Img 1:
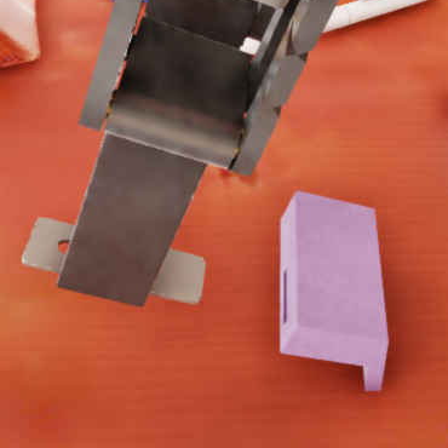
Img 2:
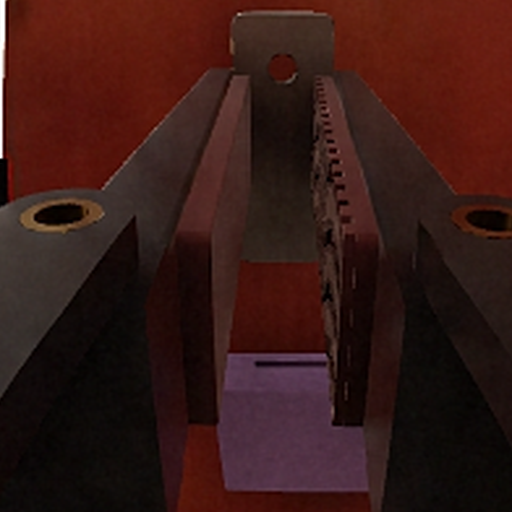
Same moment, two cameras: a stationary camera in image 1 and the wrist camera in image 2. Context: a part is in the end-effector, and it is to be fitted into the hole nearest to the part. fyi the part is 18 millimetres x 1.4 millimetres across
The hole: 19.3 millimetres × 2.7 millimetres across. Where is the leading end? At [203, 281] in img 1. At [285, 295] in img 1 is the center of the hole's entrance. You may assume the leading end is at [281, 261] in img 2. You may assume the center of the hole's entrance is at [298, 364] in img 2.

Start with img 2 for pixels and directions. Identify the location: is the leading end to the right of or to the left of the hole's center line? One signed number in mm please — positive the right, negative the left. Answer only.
-2.3
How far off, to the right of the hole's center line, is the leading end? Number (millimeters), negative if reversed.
-2.3
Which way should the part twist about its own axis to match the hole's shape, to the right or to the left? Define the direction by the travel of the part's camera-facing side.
Left
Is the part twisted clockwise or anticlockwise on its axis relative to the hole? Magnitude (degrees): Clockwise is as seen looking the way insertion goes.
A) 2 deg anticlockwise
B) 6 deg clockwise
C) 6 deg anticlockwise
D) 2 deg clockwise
C
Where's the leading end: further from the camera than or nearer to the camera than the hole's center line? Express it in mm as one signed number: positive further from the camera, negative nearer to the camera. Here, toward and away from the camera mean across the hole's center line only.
-2.4
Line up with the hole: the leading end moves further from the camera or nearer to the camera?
Further
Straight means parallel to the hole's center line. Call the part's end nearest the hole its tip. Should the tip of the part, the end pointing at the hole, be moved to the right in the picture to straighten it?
Yes
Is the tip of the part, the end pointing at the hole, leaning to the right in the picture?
No
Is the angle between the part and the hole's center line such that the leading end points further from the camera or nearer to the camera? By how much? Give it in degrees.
Further, 1 deg
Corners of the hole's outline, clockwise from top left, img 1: [286, 267], [286, 320], [283, 325], [283, 272]
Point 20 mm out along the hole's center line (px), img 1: [220, 284]
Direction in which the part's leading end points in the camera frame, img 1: [0.91, 0.28, 0.32]
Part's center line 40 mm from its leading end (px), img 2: [282, 57]
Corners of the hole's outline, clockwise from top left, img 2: [254, 360], [343, 360], [343, 367], [253, 367]
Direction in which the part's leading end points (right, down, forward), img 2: [-0.01, 0.93, 0.37]
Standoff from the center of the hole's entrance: 25.7 mm
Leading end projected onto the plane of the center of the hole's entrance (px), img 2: [288, 370]
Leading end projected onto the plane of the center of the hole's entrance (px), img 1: [288, 296]
